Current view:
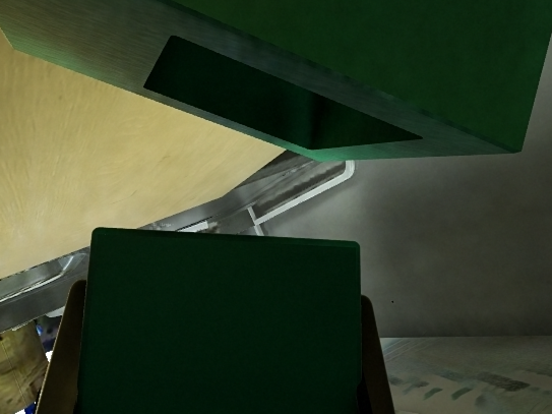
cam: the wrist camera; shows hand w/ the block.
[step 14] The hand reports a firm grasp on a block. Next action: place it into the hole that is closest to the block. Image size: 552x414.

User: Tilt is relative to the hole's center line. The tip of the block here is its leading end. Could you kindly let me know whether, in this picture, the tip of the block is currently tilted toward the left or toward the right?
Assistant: The tip is tilted toward the left.

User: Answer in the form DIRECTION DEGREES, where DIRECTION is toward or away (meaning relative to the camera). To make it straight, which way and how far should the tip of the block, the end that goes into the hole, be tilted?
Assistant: toward 6.7

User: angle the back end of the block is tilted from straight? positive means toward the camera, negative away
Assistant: +6.7°

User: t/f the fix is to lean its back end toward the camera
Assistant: false

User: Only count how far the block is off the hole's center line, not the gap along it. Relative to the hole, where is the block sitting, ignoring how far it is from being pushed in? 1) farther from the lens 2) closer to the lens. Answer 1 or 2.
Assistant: 1
